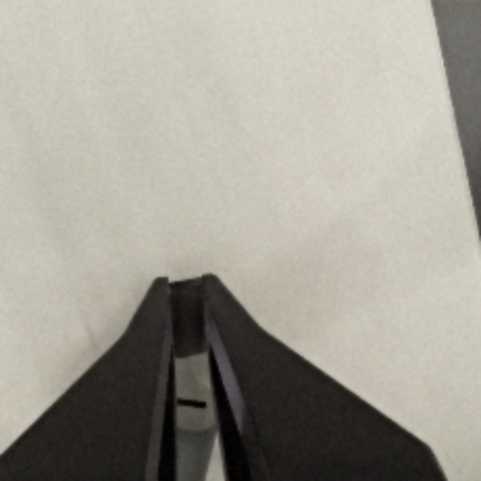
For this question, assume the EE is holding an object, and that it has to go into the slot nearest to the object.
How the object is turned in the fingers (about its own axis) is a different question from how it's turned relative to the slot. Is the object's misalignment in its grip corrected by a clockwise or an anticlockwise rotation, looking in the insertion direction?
Clockwise
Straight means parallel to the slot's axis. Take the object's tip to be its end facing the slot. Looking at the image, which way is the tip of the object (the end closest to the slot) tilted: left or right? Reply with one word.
right
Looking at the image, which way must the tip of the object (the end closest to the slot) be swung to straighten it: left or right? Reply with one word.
left
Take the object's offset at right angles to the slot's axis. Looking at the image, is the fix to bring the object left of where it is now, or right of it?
The fix is to bring it right.
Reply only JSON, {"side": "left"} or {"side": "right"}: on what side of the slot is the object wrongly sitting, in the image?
{"side": "left"}
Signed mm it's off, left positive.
1.6 mm
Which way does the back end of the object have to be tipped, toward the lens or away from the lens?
Away from the lens
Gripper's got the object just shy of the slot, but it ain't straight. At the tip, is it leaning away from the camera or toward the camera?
Away
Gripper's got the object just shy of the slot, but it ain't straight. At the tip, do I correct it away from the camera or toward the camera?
Toward
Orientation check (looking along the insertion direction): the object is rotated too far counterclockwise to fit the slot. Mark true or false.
True
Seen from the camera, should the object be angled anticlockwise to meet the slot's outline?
No
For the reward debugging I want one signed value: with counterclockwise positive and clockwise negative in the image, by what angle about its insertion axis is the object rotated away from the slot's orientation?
9°
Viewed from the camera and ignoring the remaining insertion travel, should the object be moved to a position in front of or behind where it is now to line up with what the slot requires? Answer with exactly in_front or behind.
behind
